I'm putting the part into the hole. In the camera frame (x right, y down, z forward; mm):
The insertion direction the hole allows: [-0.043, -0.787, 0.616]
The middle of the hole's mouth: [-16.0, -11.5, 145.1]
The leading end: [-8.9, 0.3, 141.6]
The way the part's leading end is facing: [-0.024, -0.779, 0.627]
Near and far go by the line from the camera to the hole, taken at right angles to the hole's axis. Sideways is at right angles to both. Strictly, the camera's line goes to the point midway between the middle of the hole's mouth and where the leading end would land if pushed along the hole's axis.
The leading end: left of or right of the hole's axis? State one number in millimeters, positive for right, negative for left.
7
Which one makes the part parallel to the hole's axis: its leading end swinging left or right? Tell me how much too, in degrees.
1° left
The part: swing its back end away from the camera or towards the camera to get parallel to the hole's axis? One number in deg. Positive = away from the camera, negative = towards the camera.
1
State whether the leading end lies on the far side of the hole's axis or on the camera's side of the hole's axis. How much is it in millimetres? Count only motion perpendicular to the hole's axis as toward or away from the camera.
4 mm to the far side
